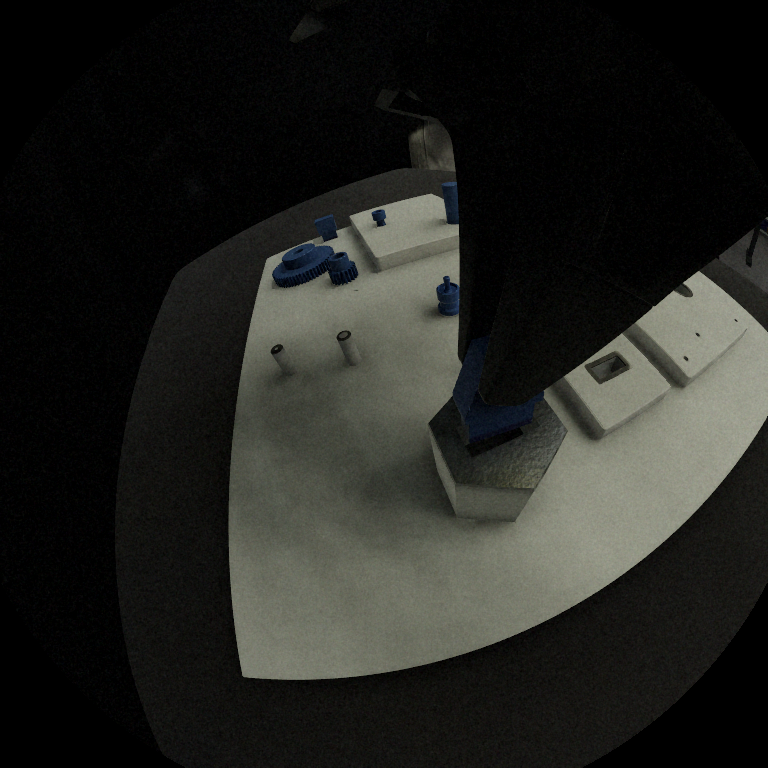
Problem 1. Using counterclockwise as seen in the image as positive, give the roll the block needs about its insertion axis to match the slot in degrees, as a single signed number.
5

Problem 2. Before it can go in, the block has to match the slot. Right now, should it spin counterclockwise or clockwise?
counterclockwise

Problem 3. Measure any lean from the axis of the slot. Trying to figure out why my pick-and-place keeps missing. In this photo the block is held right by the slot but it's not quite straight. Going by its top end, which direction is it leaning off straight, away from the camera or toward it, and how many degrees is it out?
Away from the camera, 8°

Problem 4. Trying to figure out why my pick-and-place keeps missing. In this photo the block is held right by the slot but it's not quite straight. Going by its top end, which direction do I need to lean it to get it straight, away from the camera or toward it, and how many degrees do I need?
Toward the camera, 8°

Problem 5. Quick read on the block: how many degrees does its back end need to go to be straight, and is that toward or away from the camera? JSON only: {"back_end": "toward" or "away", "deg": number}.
{"back_end": "toward", "deg": 8}

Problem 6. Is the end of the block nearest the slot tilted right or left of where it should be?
right

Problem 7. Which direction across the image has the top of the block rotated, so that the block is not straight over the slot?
Left
